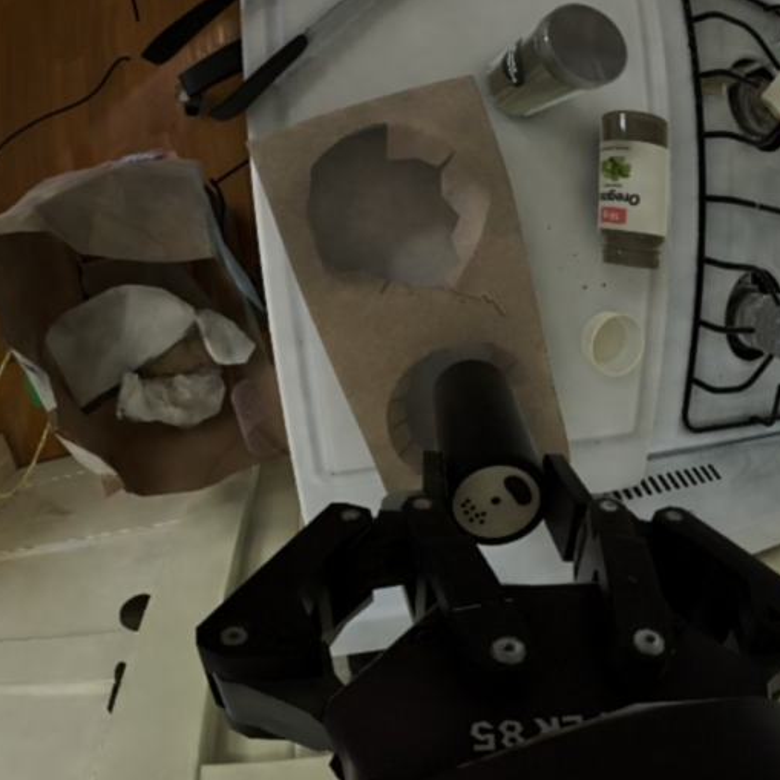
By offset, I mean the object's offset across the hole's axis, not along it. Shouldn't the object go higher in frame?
No
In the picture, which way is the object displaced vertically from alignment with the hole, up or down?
Up
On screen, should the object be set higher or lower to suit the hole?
lower
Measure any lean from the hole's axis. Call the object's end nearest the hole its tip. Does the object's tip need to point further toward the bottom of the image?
Yes
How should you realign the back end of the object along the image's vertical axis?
Tilt it up
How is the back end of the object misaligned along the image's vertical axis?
Tilted down
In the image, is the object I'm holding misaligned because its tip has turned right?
Yes
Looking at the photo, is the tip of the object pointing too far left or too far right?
It's pointing too far right.
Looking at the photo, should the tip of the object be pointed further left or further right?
It should be pointed further left.
